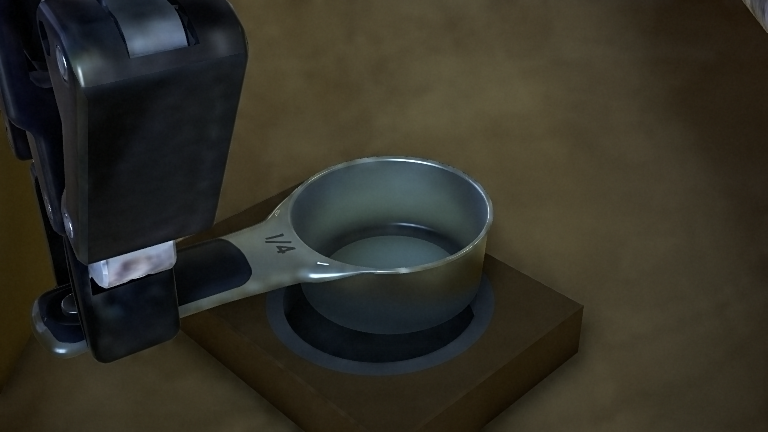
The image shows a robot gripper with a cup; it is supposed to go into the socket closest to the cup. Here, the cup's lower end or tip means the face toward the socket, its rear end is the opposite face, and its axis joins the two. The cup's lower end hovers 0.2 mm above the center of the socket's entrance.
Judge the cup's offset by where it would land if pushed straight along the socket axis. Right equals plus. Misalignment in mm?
3.2 mm
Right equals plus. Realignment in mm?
-3.2 mm
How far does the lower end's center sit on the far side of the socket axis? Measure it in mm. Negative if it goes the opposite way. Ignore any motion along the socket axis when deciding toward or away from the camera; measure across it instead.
+8.3
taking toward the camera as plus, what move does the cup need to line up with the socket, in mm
+8.3 mm
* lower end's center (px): (390, 278)
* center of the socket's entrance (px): (380, 296)
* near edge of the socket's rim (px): (380, 362)
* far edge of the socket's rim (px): (379, 240)
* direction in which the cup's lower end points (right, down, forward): [0.02, 0.83, 0.56]
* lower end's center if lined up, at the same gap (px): (379, 296)
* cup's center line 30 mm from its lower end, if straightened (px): (389, 194)
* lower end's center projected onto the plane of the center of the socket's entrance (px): (390, 279)
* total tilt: 0°
